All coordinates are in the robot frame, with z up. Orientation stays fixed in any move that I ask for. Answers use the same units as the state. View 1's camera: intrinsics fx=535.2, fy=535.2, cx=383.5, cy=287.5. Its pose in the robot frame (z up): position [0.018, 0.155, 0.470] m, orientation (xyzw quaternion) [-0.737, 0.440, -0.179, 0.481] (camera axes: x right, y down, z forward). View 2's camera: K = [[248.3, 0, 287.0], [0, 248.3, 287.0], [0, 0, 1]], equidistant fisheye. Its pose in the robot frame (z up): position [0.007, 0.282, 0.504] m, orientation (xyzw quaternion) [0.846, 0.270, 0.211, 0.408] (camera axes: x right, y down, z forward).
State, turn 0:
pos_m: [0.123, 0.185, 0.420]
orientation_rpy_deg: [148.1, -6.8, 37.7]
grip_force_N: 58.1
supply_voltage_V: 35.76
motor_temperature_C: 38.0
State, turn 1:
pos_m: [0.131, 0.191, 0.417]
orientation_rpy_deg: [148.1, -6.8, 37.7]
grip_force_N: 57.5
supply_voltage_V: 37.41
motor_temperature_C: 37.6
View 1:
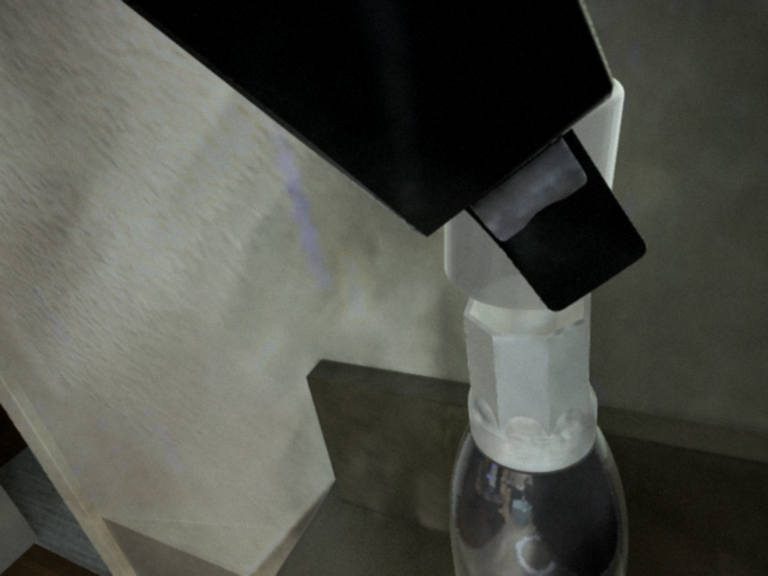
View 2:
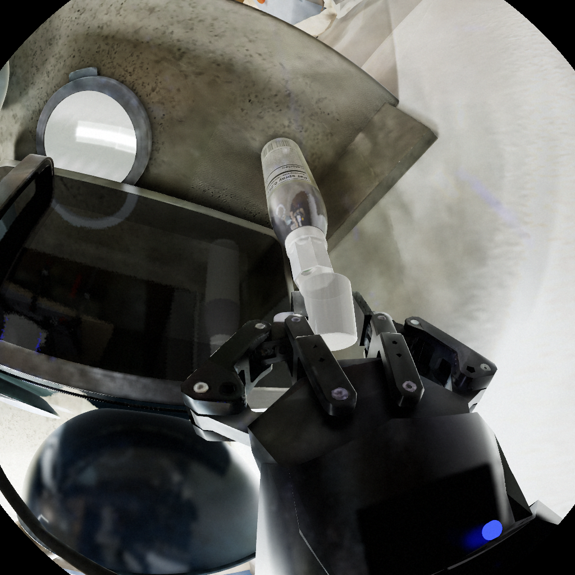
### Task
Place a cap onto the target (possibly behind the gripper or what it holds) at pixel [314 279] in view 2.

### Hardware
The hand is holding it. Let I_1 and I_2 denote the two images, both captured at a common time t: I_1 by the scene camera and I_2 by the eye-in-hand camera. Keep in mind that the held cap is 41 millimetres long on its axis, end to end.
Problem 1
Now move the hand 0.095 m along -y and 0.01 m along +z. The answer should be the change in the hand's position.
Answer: [0.000, -0.095, 0.010]
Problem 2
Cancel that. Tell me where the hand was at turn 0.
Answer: [0.123, 0.185, 0.420]
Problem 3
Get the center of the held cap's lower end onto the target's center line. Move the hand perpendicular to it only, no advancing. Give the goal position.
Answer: [0.126, 0.188, 0.417]
